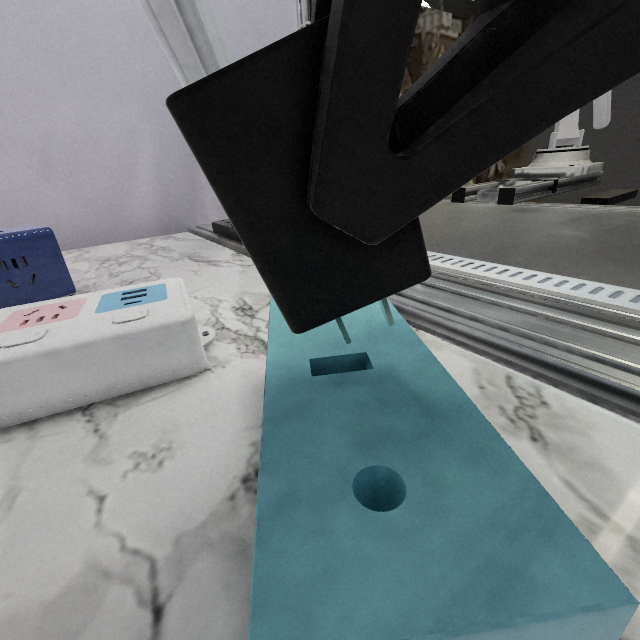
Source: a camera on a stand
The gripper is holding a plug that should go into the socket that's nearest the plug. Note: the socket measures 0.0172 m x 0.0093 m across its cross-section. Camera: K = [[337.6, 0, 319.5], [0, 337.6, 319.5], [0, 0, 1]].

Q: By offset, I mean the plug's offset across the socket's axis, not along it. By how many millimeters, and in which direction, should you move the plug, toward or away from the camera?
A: 3 mm toward the camera
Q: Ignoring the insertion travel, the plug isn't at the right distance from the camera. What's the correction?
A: Bring it closer to the camera.
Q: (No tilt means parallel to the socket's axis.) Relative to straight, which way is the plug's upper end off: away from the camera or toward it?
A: Its upper end is off toward the camera.
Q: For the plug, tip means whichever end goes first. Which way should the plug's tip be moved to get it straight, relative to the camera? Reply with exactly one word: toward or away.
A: toward
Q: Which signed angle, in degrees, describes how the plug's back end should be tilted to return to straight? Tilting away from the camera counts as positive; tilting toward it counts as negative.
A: +10.8°
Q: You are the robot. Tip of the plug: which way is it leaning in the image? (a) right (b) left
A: a
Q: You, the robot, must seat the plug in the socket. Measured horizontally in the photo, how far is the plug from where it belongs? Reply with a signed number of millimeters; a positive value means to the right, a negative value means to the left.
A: +8 mm
